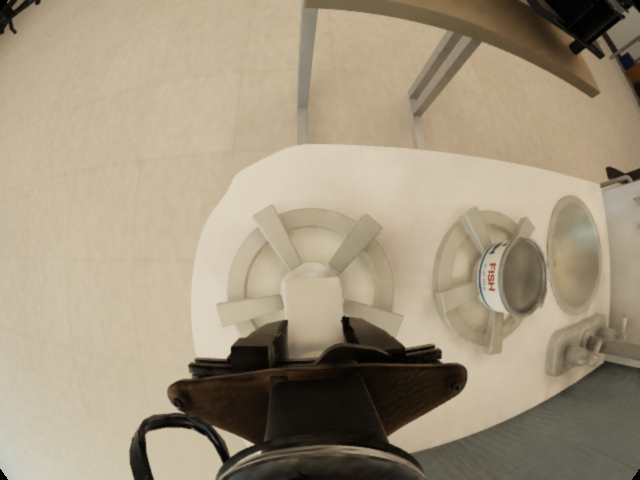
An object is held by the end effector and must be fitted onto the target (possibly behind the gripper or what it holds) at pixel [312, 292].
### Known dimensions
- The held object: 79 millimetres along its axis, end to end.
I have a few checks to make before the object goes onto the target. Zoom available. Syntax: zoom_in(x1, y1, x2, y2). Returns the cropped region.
zoom_in(230, 210, 390, 370)
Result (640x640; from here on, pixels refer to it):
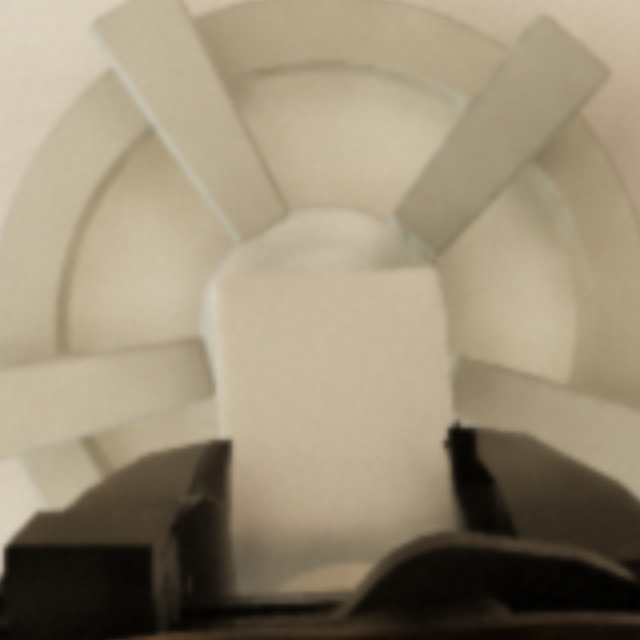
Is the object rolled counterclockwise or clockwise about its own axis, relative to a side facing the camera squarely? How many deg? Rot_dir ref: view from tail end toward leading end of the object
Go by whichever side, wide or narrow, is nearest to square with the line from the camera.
2 degrees clockwise
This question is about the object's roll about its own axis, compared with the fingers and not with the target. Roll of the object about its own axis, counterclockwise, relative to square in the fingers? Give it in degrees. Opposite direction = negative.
-2
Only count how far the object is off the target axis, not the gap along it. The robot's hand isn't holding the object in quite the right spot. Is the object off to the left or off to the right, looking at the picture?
It's off to the left.
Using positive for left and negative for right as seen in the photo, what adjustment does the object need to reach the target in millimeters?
-1.3 mm
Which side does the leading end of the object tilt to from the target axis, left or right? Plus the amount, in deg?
1 degree right
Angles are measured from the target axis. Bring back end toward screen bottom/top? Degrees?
Toward screen top, 24°
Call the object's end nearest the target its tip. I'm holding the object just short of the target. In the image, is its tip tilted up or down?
Up
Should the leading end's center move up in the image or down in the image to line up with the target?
up
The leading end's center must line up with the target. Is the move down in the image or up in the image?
up
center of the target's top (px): [328, 331]
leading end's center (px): [328, 368]
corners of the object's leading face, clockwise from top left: [212, 276], [437, 266], [435, 449], [229, 460]
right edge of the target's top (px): [419, 330]
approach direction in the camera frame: [-0.09, 0.11, 0.99]
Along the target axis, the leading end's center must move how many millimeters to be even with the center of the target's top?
Hard to tell when looking along the axis: probably 8 to 29 mm. A look from the side would help.
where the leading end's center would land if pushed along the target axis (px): [321, 354]
